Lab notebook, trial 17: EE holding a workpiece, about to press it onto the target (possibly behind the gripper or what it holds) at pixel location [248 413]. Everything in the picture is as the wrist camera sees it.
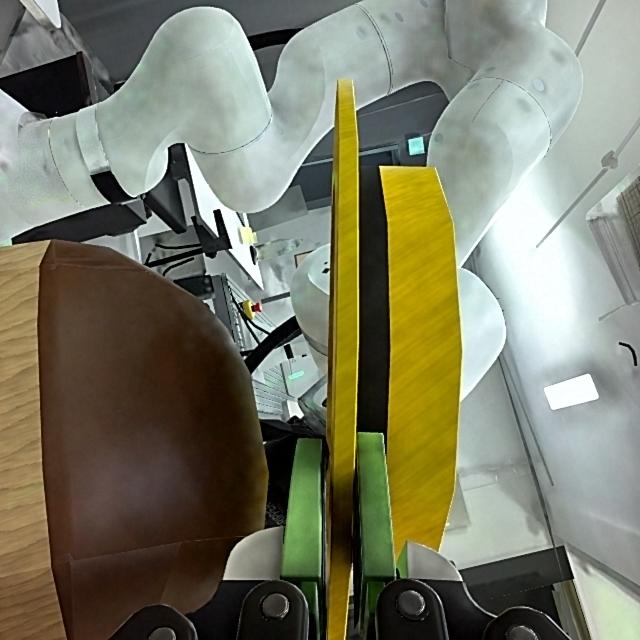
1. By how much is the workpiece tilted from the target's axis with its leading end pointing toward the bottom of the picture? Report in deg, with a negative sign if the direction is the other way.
-16
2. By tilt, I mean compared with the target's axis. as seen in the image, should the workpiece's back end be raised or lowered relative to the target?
it should be raised.
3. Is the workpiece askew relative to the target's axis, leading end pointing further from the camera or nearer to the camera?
nearer
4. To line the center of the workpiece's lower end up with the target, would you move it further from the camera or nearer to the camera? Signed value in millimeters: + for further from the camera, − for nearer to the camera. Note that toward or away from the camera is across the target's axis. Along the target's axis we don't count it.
-14.7
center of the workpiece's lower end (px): [329, 361]
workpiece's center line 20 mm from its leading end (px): [381, 362]
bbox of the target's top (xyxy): [221, 336, 272, 484]
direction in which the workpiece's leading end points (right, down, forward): [-1.00, -0.02, 0.01]
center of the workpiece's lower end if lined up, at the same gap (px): [334, 391]
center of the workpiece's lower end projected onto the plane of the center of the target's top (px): [249, 382]
